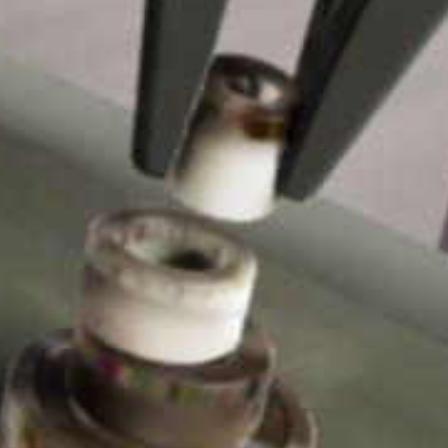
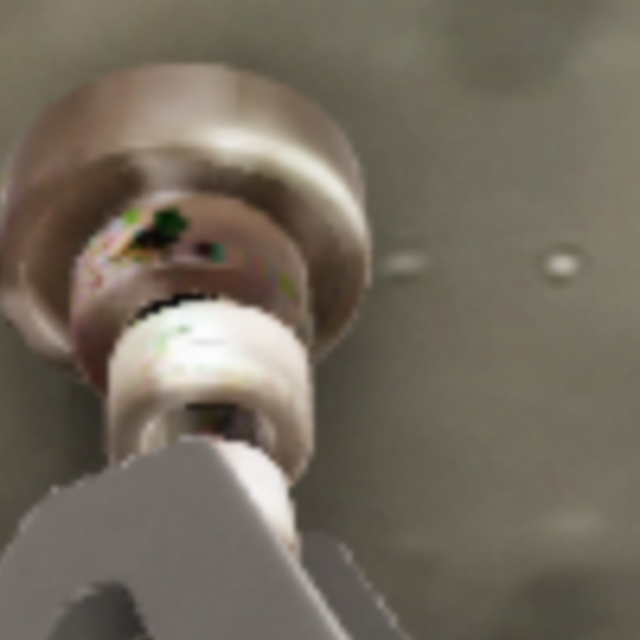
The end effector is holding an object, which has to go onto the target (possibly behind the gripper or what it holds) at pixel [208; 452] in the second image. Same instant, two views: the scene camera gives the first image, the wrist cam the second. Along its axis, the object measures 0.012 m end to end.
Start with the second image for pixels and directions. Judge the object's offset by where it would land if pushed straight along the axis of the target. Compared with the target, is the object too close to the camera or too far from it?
Too close

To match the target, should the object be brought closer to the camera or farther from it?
Farther

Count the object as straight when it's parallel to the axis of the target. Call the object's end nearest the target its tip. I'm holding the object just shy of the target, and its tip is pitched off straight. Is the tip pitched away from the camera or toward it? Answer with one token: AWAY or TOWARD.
AWAY

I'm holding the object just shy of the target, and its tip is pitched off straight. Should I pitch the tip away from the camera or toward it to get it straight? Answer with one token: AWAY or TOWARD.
TOWARD

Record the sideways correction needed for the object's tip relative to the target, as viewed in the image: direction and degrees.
Right, 3.1°

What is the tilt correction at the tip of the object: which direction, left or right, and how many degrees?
Right, 3.1°
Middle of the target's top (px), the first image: [174, 240]
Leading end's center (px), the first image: [215, 191]
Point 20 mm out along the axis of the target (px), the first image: [219, 45]
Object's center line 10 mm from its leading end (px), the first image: [246, 99]
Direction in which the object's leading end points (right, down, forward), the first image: [-0.26, 0.85, 0.45]
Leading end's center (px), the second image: [209, 491]
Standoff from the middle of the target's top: 6.4 mm
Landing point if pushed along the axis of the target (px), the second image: [208, 426]
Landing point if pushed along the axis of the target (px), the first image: [201, 253]

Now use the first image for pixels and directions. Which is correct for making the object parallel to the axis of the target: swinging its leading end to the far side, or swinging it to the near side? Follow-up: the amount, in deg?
5.7° to the near side

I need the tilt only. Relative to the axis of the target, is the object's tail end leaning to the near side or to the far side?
Near side
